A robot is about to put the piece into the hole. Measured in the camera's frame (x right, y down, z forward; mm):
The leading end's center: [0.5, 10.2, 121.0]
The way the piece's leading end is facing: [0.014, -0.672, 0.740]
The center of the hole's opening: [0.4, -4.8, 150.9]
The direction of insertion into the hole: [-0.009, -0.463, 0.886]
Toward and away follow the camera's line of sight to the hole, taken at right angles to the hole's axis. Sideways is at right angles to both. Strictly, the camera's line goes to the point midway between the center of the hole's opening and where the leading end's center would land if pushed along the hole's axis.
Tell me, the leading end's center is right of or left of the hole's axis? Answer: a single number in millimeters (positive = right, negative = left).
-0.2

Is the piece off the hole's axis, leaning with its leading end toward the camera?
Yes

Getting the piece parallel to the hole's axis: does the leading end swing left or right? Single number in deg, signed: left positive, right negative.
2

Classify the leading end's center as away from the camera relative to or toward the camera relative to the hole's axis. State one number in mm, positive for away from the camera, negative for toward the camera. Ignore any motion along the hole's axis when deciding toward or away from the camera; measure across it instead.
-0.6
